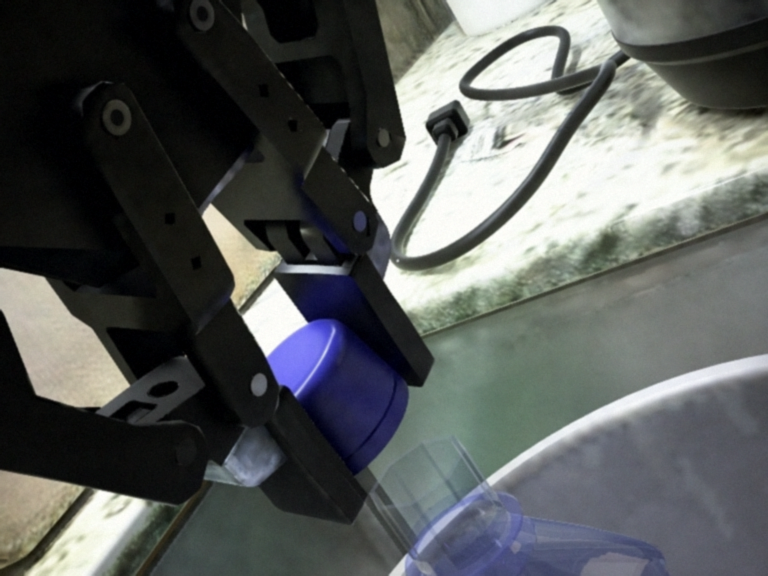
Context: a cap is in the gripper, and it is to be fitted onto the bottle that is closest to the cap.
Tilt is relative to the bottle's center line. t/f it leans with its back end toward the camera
true

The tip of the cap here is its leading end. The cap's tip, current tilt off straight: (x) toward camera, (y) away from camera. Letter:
y

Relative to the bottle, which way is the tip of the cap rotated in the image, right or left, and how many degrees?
Right, 11 degrees

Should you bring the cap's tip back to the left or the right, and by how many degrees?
The left, 11°

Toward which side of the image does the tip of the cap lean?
Right

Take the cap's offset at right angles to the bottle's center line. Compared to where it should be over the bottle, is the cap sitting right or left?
left

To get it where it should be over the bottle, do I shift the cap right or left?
right

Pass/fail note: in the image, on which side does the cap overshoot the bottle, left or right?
Left

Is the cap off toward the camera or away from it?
toward

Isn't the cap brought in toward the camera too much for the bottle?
Yes
